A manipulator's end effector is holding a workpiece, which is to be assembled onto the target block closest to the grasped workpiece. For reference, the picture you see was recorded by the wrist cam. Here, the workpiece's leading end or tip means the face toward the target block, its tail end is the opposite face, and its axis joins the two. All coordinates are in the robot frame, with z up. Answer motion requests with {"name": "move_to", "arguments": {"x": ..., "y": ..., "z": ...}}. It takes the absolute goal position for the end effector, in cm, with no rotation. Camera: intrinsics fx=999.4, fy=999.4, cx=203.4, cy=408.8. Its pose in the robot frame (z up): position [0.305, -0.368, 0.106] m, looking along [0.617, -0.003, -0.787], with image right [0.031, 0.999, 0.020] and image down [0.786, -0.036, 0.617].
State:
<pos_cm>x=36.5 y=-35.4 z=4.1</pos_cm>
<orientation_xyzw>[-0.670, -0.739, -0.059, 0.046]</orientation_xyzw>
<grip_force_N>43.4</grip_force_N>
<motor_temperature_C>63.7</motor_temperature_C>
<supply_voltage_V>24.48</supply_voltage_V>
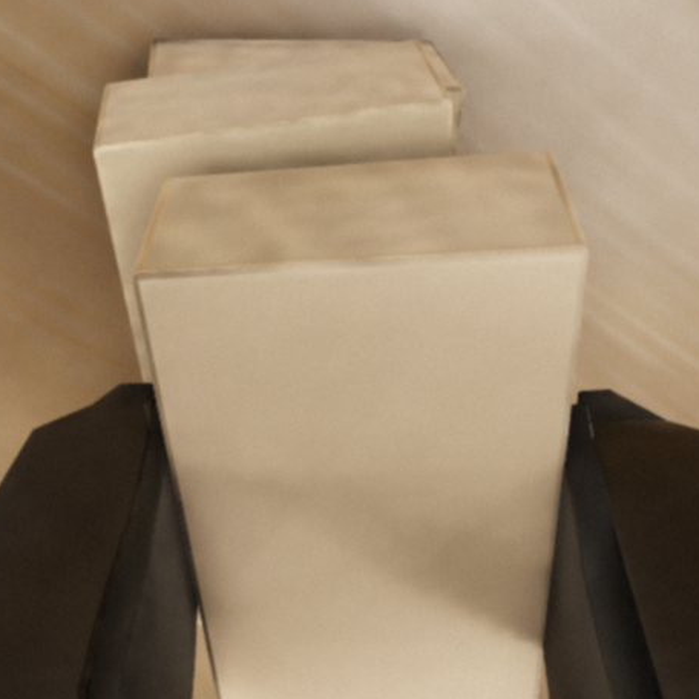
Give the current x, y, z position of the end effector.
x=36.5 y=-35.4 z=4.1
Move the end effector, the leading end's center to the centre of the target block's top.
{"name": "move_to", "arguments": {"x": 36.4, "y": -36.0, "z": 3.5}}
